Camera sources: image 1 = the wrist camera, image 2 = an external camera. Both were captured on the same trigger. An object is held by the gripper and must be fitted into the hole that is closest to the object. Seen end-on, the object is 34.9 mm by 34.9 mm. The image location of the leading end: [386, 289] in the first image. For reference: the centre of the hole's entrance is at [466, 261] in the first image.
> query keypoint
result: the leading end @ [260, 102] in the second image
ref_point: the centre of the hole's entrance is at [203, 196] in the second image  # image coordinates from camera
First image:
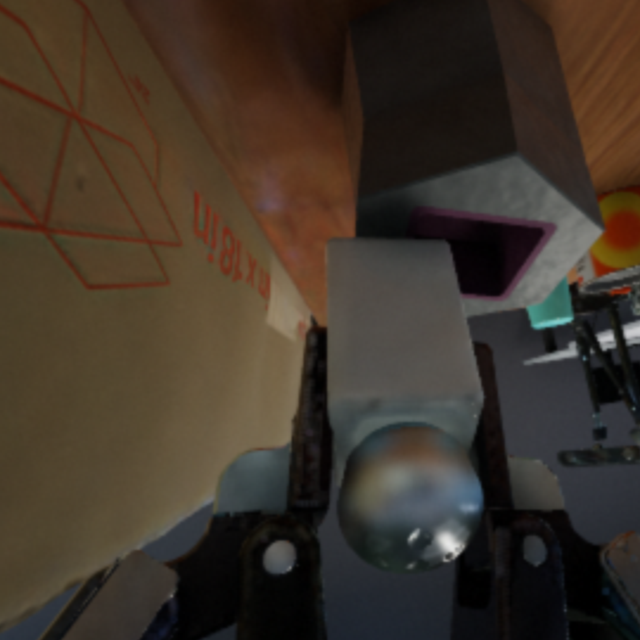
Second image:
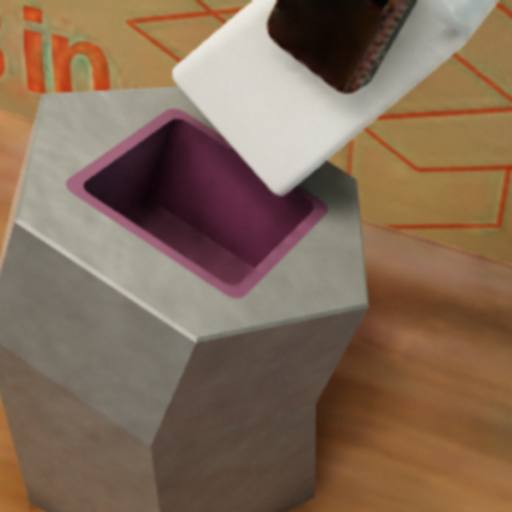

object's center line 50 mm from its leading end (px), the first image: [401, 418]
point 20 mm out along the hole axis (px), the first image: [471, 315]
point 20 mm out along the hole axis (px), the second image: [233, 122]
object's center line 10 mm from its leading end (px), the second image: [288, 79]
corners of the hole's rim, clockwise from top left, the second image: [78, 186], [177, 115], [317, 206], [233, 289]
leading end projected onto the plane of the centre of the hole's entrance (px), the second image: [244, 138]
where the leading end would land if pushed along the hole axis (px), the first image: [387, 261]
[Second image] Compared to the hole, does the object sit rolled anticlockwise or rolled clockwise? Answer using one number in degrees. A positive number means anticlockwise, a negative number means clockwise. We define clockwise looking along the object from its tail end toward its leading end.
4
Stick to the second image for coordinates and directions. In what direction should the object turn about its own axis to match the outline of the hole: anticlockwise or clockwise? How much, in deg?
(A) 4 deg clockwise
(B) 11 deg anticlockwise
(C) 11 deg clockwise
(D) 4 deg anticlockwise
A
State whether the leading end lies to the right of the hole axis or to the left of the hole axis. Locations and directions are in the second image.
right
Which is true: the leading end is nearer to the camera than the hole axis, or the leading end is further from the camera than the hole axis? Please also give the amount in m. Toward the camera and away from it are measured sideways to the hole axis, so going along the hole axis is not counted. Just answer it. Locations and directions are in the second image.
further, 0.0251 m
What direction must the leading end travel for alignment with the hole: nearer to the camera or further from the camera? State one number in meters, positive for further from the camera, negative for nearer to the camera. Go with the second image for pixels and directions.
-0.0251
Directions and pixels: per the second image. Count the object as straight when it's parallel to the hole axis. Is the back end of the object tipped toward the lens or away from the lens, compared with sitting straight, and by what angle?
Toward the lens, 10°
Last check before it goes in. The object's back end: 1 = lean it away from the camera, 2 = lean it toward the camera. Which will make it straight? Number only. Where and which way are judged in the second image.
1
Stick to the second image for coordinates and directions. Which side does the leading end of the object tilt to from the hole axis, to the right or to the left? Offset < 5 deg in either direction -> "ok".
left
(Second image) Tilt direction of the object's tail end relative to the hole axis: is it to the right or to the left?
right
